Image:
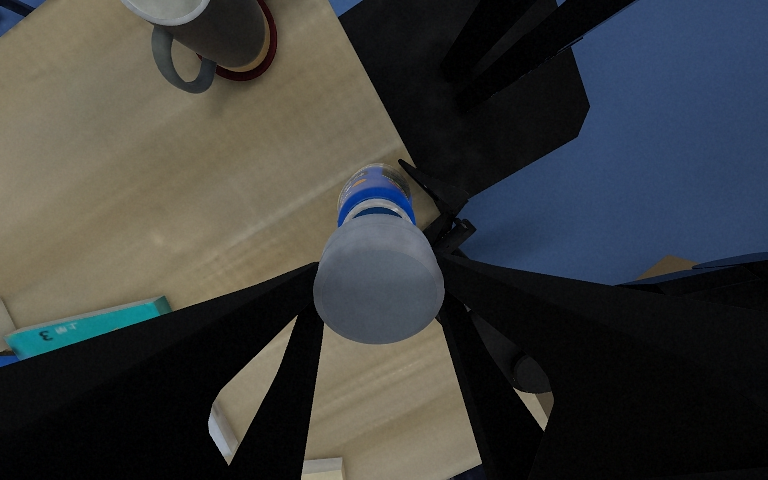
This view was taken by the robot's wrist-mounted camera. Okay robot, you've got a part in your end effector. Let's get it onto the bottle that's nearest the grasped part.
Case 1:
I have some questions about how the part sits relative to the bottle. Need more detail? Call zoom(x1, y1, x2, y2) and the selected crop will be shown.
zoom(290, 170, 470, 350)
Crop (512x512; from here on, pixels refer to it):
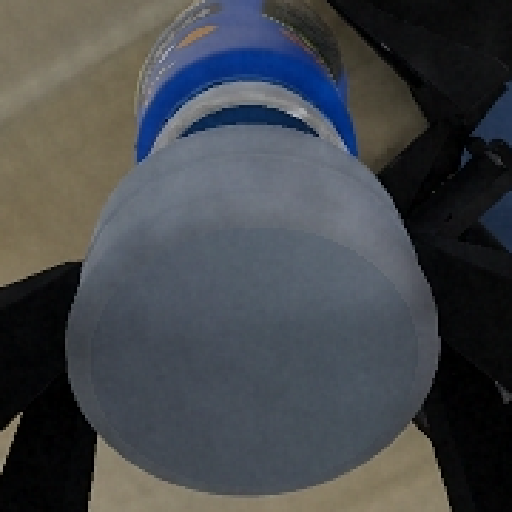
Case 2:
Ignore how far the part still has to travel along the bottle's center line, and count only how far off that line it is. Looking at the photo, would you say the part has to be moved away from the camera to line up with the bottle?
No
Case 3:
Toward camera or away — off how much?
3.2 mm away from the camera.
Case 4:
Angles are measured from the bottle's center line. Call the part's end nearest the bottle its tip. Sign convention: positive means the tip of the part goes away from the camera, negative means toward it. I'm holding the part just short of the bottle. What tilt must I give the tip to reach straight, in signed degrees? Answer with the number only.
12
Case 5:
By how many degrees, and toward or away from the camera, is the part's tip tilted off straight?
12 degrees, toward the camera.
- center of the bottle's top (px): (249, 198)
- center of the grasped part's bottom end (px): (249, 269)
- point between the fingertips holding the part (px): (251, 293)
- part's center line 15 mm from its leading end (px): (254, 340)
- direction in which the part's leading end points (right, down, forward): [-0.05, -0.45, 0.89]
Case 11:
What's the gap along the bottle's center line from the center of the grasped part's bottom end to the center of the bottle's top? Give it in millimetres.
Can't tell exactly from nearly end-on: about 20 to 33 mm. A look from the side would help.
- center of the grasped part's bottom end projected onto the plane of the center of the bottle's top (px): (246, 217)
